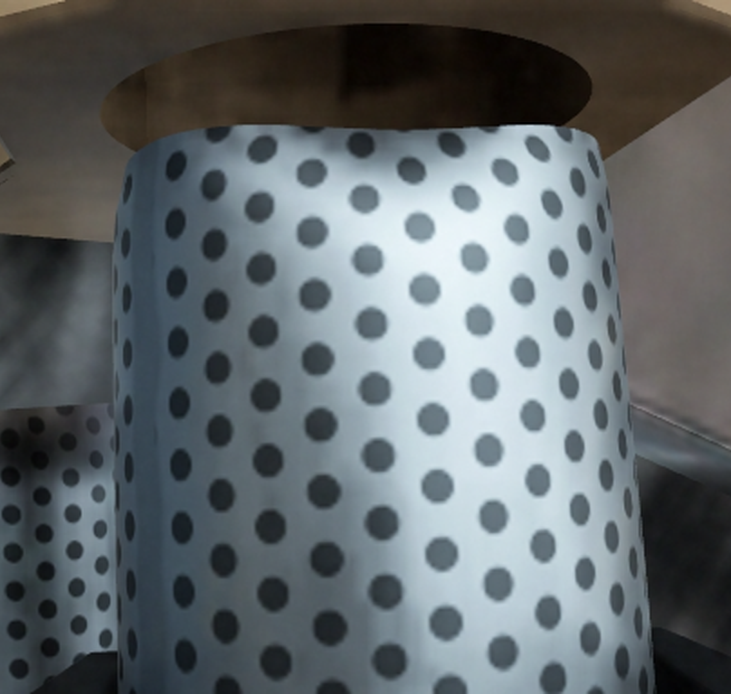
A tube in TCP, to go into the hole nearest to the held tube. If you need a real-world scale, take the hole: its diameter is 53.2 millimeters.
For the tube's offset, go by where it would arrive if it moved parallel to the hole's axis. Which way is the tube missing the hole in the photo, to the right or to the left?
It's missing it to the right.
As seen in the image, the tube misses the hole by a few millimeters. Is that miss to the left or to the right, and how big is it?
To the right, 1 mm
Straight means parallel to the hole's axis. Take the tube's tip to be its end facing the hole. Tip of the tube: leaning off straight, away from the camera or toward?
Away
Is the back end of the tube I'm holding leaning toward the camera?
Yes.
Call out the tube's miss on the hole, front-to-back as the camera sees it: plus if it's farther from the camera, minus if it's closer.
-7 mm
